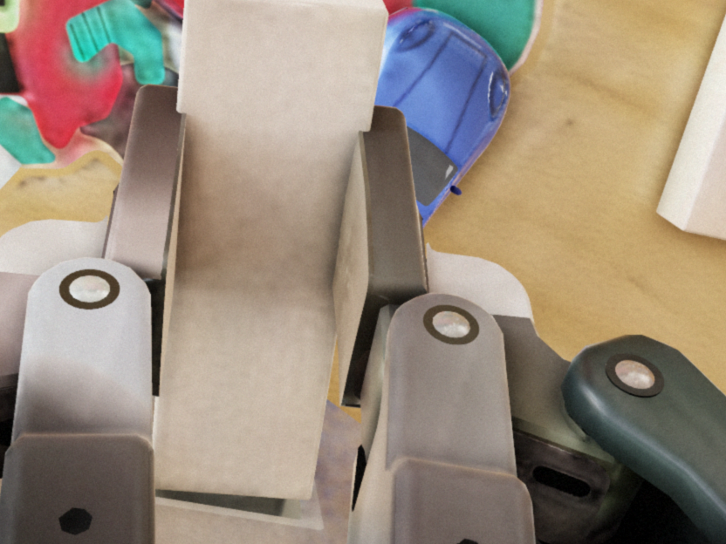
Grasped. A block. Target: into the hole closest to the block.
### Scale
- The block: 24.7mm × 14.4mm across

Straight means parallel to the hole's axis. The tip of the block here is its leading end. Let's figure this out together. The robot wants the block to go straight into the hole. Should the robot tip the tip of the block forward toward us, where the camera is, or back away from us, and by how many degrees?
Forward toward us, 9 degrees.
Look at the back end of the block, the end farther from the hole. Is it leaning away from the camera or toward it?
Toward it
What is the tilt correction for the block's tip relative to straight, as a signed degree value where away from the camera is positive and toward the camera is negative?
-9°
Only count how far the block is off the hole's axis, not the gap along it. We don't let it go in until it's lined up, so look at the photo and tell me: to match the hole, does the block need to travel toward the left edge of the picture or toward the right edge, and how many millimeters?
Toward the left edge, 2.1 mm
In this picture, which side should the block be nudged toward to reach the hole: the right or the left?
It should be nudged toward the left.
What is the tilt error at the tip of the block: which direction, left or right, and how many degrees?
Right, 6°
